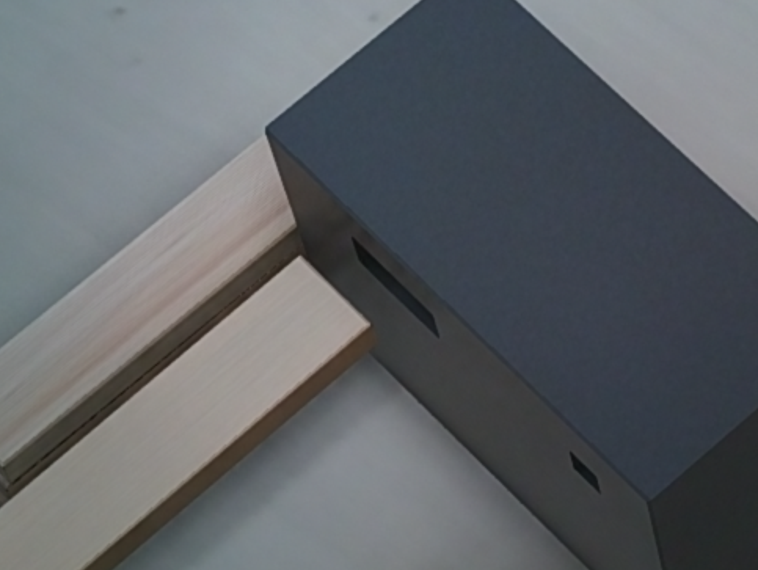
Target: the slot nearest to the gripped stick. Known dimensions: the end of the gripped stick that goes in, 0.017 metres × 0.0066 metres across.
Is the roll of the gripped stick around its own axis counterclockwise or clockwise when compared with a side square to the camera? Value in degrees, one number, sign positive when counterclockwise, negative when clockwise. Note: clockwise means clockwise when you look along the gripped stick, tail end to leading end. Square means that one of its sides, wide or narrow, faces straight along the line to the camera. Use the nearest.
+28
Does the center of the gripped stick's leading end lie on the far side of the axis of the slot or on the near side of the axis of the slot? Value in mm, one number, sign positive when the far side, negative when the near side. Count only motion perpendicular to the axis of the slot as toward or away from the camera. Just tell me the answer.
0
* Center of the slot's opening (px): (395, 288)
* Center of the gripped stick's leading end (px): (340, 298)
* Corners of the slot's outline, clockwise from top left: (350, 234), (433, 315), (440, 341), (359, 261)
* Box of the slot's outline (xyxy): [350, 234, 440, 341]
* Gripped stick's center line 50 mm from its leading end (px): (84, 514)
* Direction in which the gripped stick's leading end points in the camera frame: [0.74, -0.63, 0.22]
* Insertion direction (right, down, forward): [0.75, -0.62, 0.24]
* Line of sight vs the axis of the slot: 78°
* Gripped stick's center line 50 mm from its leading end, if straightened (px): (82, 511)
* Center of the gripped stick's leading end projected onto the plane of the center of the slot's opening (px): (377, 267)
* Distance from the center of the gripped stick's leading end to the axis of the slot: 4 mm
